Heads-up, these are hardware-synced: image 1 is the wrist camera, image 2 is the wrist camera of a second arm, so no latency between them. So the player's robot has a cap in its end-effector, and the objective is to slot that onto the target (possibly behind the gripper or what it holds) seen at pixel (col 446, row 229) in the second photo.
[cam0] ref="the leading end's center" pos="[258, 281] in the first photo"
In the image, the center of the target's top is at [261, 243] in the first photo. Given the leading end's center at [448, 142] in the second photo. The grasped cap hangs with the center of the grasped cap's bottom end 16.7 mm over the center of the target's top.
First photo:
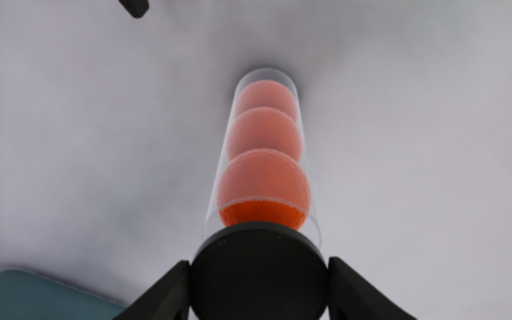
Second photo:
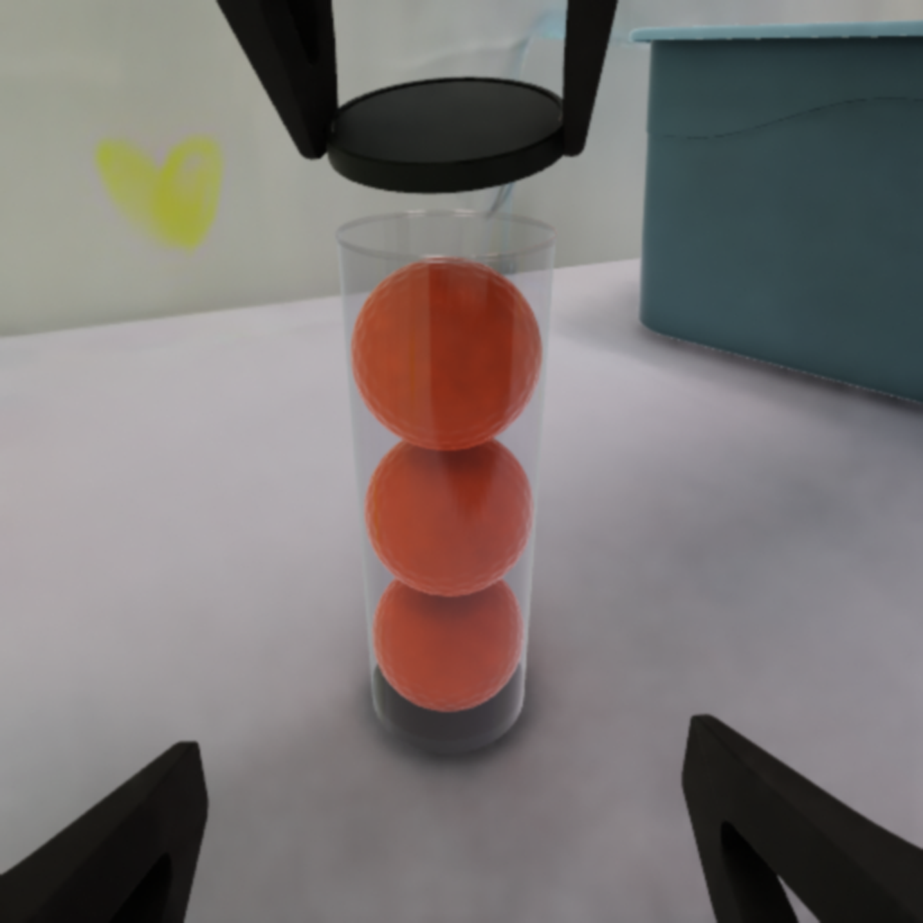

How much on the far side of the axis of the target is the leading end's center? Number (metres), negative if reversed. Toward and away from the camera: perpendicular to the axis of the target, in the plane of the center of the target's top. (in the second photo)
-0.0005
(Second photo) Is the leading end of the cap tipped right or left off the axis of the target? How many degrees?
Right, 4 degrees
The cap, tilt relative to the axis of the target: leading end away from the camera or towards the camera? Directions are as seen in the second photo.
Away
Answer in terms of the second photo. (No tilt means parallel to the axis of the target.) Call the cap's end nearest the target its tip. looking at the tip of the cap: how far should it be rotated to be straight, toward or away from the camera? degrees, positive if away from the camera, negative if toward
-15°
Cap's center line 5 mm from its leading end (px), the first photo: [258, 292]
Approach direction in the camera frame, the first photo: [0.04, -0.57, 0.82]
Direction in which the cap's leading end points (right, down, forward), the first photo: [0.02, -0.34, 0.94]
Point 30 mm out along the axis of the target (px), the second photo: [445, 64]
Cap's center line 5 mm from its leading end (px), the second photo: [446, 115]
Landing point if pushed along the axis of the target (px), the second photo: [448, 229]
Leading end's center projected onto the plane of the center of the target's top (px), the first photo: [259, 243]
